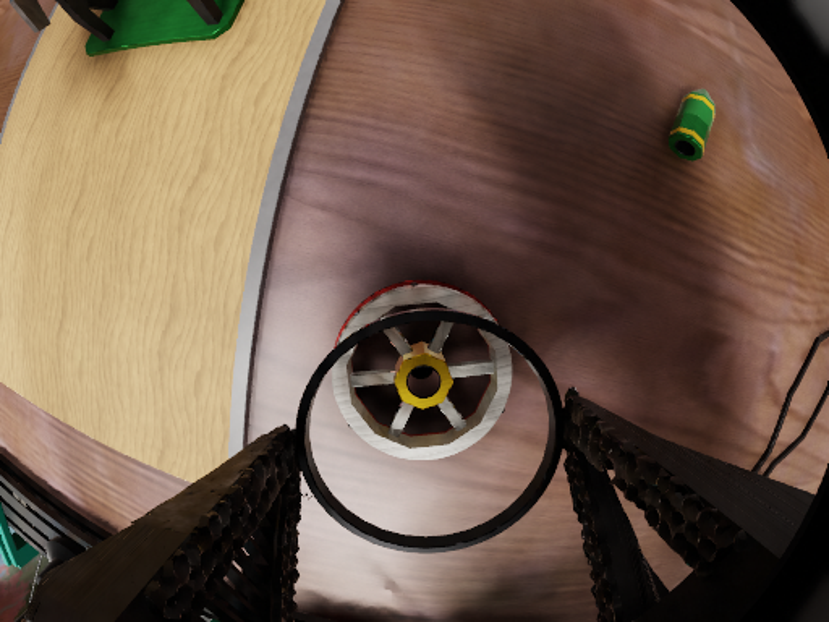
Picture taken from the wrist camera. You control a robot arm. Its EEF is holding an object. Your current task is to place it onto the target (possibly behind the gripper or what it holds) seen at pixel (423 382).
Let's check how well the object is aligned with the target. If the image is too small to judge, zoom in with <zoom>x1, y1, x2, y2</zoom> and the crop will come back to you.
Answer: <zoom>230, 210, 600, 580</zoom>
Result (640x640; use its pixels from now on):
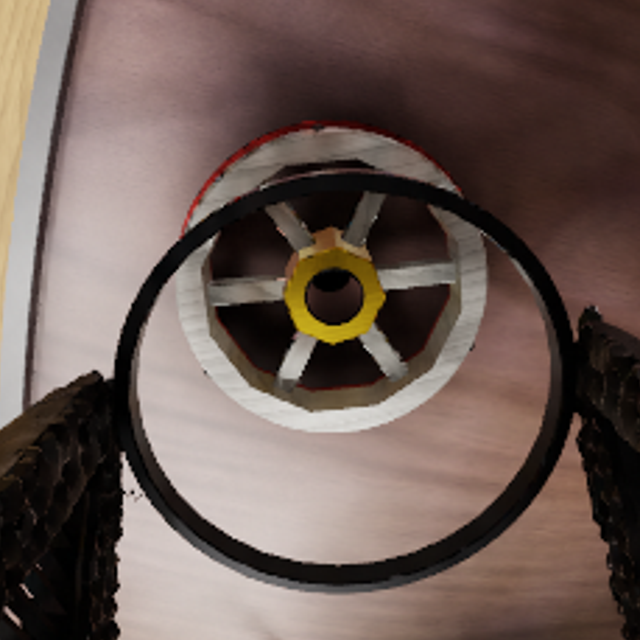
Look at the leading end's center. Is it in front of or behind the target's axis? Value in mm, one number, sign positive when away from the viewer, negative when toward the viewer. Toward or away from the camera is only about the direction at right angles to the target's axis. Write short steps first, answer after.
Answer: Leading end at (347, 398), target at (334, 298)
Gap along the axis ≈ 29.7 mm
Pushed straight on, it lands at (338, 337)
Its miss has a component of 39.9 px away from the viewer
Scale that way ≈ 4.77 px/mm
Offset = 39.9 / 4.77 = 8.4 mm
Answer: 8.4
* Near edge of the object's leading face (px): (310, 172)
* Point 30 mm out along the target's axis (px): (344, 350)
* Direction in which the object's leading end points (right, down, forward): [-0.02, -0.08, 1.00]
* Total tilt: 0°
